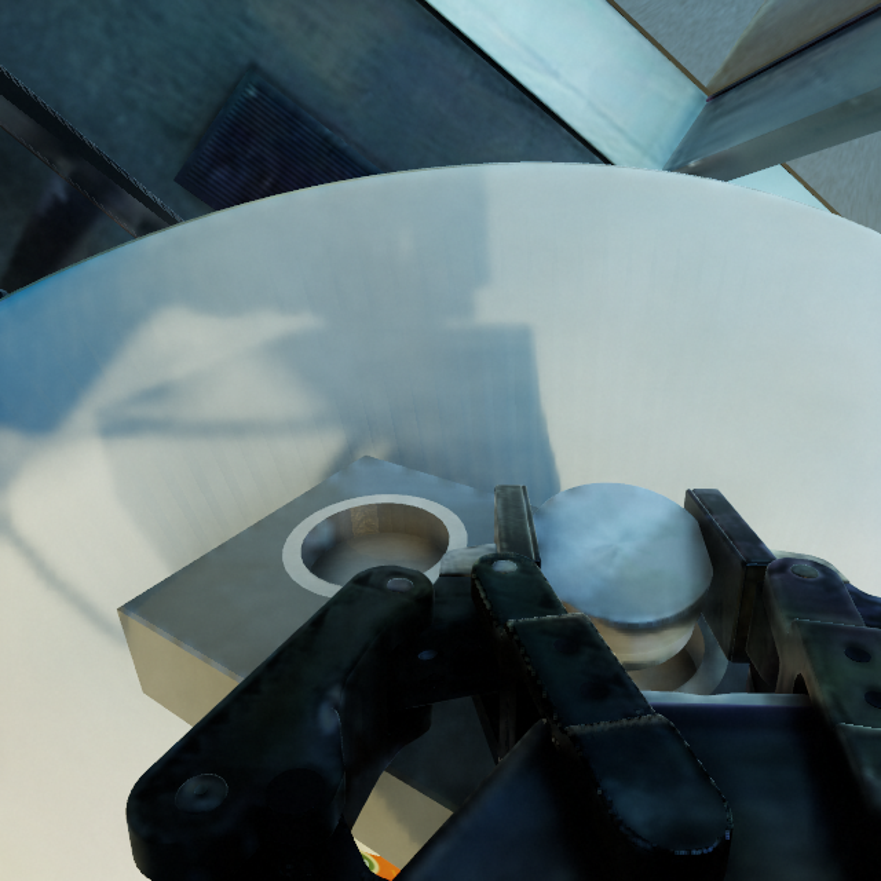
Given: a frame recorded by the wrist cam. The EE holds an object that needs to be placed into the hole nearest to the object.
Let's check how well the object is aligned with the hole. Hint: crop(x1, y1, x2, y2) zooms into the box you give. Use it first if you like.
crop(450, 410, 840, 800)
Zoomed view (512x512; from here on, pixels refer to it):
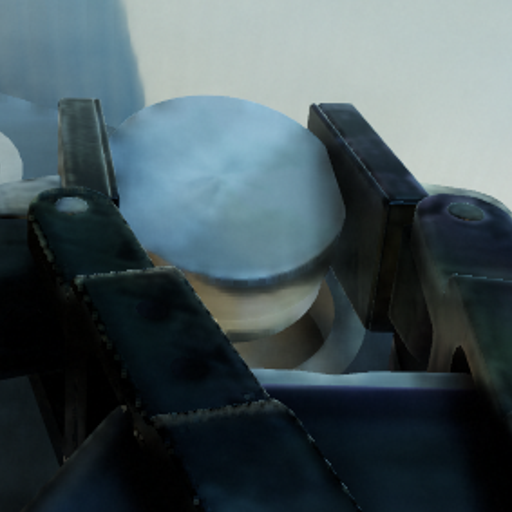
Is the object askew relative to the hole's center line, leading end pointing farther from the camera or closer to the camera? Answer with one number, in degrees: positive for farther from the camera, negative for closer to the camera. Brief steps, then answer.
Leading end at [209, 245]
10 mm back along its center line: [215, 208]
If it were straight, that would be at [212, 198]
The difference has a component of 8.1 px closer to the camera
At about 3.55 px/mm, that's 8.1 / 3.55 = 2.3 mm
Its tail end leans asin(2.3 / 10) = 13° that way, so its leading end points farther from the camera
=> 13
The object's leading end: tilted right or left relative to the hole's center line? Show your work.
Leading end at [209, 245]
10 mm back along its center line: [215, 208]
If it were straight, that would be at [212, 198]
The difference has a component of 3.6 px right
At about 6.18 px/mm, that's 3.6 / 6.18 = 0.6 mm
Its tail end leans asin(0.6 / 10) = 3° that way, so its leading end points left
=> Left
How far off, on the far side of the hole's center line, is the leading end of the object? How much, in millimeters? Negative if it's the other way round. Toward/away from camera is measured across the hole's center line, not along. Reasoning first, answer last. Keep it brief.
Leading end at [209, 245], hole at [207, 290]
Gap along the axis ≈ 5.2 mm
Pushed straight in, it lands at [207, 269]
Its miss has a component of 20.5 px farther from the camera
Scale that way ≈ 3.84 px/mm
Offset = 20.5 / 3.84 = 5.3 mm
=> 5.3
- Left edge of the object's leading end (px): [99, 229]
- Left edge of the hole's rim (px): [88, 275]
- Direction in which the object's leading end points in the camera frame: [0.05, 0.77, 0.64]
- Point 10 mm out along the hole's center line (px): [210, 243]
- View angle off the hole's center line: 49°
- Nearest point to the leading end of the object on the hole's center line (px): [208, 266]
